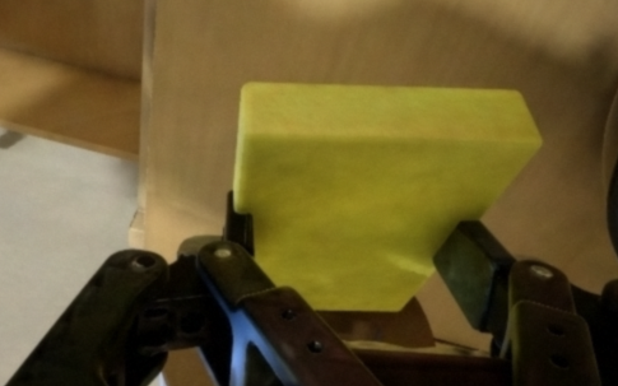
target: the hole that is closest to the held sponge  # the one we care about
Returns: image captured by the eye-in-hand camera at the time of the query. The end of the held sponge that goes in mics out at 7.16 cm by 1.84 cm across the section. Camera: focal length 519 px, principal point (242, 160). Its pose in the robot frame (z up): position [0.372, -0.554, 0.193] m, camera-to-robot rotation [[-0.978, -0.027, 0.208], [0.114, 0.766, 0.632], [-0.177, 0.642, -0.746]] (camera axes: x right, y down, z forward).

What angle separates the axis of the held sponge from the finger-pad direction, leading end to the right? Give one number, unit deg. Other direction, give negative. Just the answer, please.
-1
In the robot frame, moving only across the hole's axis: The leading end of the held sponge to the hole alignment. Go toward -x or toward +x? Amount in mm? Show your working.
Move to the right ≈ -2.4 mm, along [-0.97, 0.18, 0.13]
Move further from the camera ≈ -7.8 mm, along [-0.13, 0.02, -0.99]
x: -2.4 × -0.97 + -7.8 × -0.13 = 3.3 mm
Answer: 3.3 mm +x
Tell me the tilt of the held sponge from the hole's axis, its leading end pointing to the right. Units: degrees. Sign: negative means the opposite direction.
-3
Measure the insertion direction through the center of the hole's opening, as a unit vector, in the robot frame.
[0.19, 0.98, 0.00]
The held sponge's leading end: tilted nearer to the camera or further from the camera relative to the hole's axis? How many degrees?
12° further
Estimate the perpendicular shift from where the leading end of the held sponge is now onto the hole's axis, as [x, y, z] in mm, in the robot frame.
[3.4, -0.6, 7.4]
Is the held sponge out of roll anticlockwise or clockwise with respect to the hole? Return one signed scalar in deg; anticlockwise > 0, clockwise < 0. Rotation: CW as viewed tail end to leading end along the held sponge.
12
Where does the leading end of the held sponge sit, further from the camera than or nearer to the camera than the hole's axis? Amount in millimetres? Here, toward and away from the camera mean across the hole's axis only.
7.8 mm further
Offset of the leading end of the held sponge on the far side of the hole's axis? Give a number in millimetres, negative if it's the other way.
7.8
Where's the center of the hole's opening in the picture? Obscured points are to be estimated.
(297, 326)
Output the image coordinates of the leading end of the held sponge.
(312, 290)
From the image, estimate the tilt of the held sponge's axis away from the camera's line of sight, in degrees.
24
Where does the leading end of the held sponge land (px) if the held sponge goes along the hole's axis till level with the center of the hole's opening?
(306, 313)
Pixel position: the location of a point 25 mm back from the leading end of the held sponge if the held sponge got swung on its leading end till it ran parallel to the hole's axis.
(323, 252)
